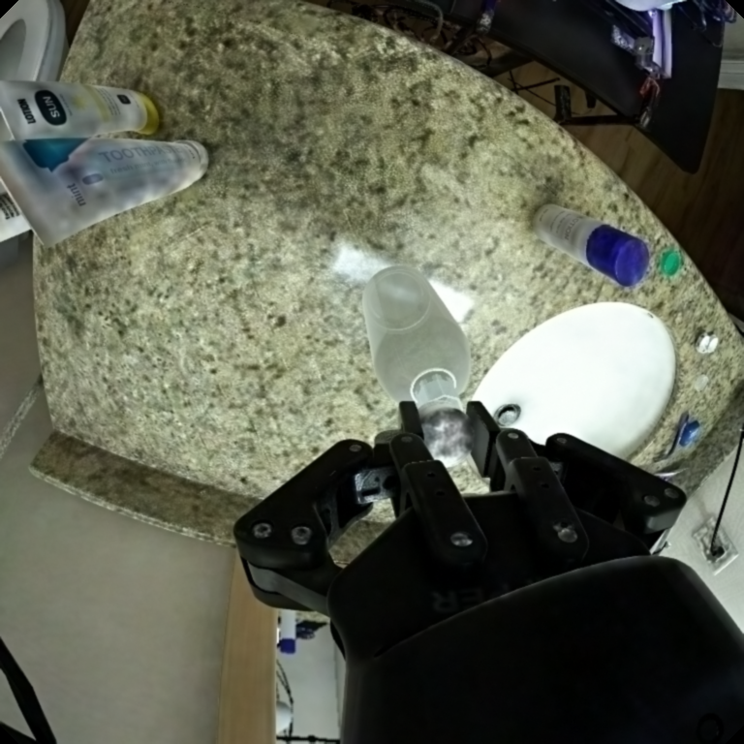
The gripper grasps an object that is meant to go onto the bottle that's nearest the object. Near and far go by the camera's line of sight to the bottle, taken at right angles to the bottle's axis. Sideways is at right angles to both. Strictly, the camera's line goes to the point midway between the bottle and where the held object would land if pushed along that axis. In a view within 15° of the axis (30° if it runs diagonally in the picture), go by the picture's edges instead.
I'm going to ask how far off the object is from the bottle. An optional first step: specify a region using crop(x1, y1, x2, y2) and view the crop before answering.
crop(360, 370, 480, 490)
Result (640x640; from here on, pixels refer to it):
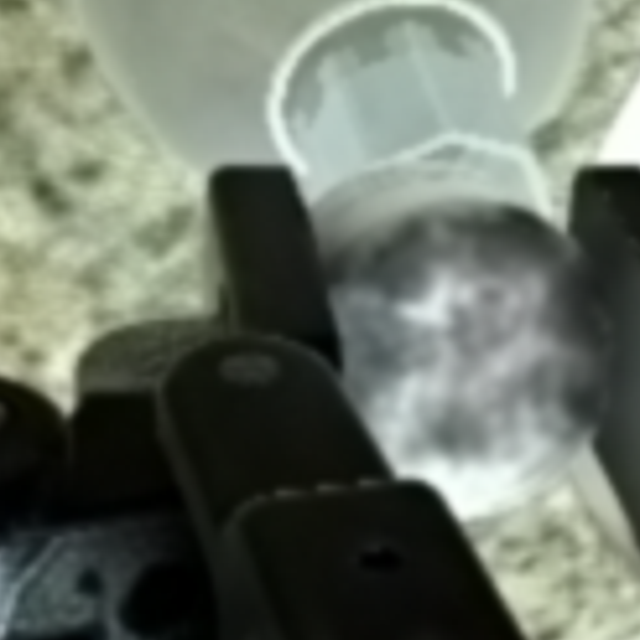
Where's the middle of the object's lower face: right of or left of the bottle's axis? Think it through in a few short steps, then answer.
Leading end at (415, 308), bottle at (442, 224)
Gap along the axis ≈ 11.3 mm
Pushed straight on, it lands at (389, 232)
Its miss has a component of 52.7 px left
Scale that way ≈ 10.12 px/mm
Offset = 52.7 / 10.12 = 5.2 mm
=> left
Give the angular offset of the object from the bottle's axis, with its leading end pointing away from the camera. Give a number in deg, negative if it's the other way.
29
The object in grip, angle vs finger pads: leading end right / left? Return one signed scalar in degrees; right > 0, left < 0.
0
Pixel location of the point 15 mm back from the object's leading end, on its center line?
(445, 348)
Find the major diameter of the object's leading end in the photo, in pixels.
303
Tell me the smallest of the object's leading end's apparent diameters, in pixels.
285
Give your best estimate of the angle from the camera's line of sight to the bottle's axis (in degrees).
43
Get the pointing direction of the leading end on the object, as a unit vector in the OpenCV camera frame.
[0.01, -0.08, 1.00]
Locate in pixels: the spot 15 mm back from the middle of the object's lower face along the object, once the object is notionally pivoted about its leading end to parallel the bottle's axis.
(453, 421)
